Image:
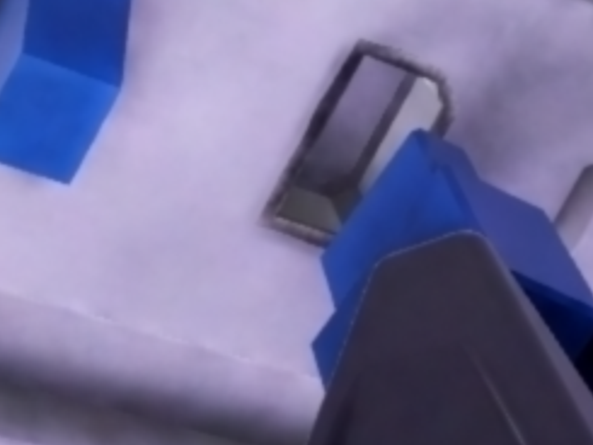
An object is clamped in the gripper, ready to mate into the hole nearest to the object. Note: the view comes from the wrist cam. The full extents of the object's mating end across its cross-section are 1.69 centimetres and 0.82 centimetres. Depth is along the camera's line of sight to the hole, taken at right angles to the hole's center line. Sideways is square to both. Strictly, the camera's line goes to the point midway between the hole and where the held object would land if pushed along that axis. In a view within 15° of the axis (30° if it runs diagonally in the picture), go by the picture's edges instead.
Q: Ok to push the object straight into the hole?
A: No. Tilt the object's tail end 4° to the right, pivoting on its leading end. Turn it 5° anticlockwise, as seen from its tail end. Then guide it straight in.

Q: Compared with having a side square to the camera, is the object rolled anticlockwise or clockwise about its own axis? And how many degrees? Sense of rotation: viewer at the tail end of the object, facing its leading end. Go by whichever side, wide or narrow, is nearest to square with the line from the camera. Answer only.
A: 35° anticlockwise
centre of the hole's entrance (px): (366, 152)
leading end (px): (398, 209)
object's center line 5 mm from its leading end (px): (411, 240)
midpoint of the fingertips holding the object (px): (488, 281)
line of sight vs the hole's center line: 34°
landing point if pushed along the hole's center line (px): (367, 152)
